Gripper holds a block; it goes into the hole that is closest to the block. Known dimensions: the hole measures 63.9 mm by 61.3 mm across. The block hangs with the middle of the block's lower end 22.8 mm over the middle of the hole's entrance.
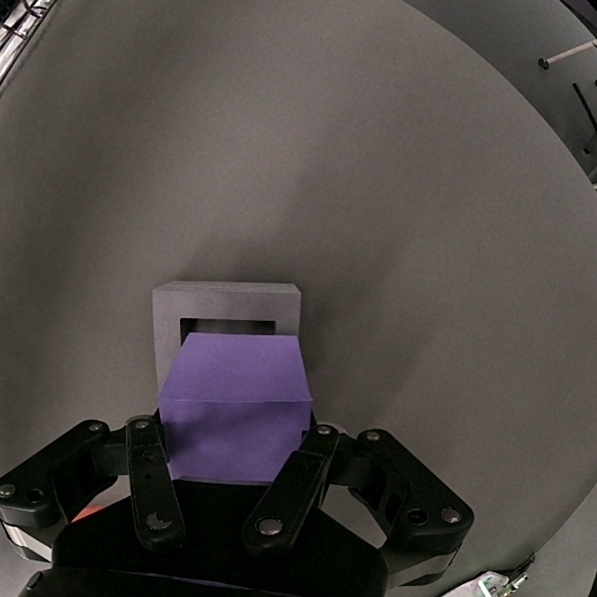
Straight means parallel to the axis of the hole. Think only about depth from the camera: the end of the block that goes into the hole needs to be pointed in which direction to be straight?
Away from the camera

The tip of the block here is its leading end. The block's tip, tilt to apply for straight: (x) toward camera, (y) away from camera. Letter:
y

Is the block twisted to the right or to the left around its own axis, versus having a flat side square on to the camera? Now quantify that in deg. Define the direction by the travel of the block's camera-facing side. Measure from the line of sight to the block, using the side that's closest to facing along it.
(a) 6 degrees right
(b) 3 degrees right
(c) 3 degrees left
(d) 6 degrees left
d

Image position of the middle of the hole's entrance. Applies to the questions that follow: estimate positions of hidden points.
(227, 363)

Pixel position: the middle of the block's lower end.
(243, 379)

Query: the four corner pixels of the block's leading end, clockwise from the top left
(189, 331), (299, 335), (291, 419), (195, 415)

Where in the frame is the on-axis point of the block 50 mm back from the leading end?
(236, 436)

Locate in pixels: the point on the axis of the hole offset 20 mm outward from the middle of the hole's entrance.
(224, 376)

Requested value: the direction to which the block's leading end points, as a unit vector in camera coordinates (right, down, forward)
[0.05, -0.32, 0.95]

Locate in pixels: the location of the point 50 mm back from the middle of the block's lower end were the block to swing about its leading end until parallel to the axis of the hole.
(236, 425)

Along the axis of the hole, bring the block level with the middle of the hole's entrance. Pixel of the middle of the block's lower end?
(245, 365)
